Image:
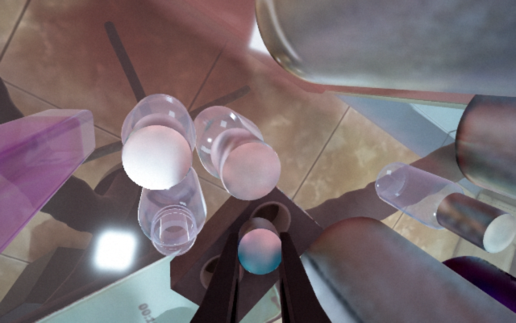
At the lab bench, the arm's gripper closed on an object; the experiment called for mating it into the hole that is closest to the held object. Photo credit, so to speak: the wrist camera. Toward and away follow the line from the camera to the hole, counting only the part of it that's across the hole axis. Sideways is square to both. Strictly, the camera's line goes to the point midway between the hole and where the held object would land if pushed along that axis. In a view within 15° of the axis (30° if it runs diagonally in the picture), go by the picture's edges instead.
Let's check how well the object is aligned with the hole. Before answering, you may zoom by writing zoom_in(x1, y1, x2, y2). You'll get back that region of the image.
zoom_in(190, 170, 300, 280)
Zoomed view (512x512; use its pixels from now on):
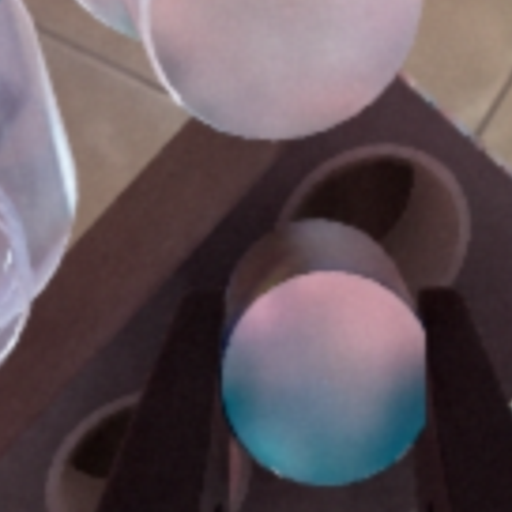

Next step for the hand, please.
Tilt the object's back end 3 deg right and 20 deg away from the camera, pivoting on its leading end. Shift the object 7.8 mm right. Then push it straight in.

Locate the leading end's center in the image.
(315, 310)

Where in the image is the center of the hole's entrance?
(372, 241)

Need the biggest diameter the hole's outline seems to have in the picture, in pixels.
185

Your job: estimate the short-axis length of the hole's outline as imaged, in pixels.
158

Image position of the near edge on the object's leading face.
(268, 232)

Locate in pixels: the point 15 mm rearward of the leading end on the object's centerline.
(323, 355)

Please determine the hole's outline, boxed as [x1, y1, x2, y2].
[283, 155, 458, 324]

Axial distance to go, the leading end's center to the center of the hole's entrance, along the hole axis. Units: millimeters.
4.3 mm

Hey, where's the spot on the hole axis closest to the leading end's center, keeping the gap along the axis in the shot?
(387, 262)

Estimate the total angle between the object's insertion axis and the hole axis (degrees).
20
